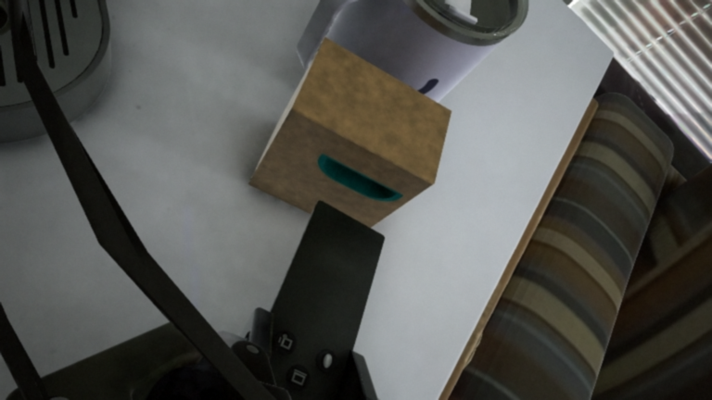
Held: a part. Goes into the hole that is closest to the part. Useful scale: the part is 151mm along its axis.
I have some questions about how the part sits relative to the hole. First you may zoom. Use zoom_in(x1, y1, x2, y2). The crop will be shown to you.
zoom_in(190, 60, 530, 400)
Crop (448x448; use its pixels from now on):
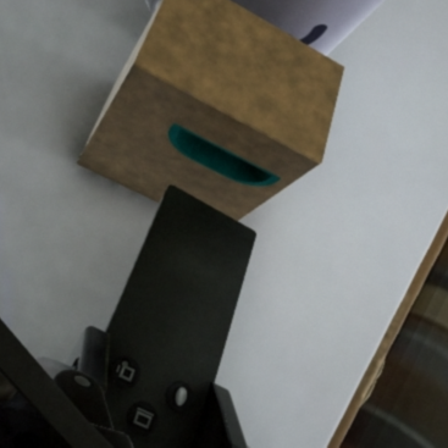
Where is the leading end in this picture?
(206, 215)
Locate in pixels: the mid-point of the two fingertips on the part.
(144, 384)
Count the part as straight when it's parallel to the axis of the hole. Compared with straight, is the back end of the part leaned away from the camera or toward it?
Toward the camera
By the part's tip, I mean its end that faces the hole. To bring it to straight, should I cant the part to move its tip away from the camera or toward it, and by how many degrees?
Tip toward the camera, 9°
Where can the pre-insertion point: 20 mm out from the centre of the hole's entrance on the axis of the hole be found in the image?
(204, 205)
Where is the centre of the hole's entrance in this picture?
(219, 160)
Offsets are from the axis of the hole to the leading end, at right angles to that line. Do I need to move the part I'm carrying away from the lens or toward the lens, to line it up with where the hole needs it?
I need to move it toward the lens.
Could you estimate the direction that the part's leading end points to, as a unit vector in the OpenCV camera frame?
[0.27, -0.73, 0.63]
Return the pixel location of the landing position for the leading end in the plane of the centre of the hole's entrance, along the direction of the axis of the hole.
(219, 176)
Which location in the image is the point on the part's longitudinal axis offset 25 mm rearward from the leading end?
(186, 270)
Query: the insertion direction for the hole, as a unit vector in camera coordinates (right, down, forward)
[0.27, -0.83, 0.49]
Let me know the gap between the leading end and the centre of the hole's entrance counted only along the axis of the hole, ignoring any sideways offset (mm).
18
